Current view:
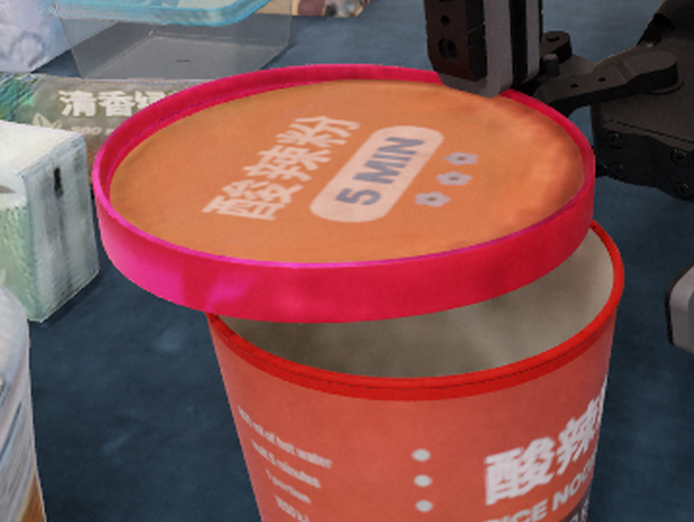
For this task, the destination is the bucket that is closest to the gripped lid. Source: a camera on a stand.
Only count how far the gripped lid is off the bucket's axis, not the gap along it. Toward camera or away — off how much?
11.9 mm toward the camera.

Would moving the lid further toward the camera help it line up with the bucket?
No

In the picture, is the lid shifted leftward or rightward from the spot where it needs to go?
It's shifted leftward.
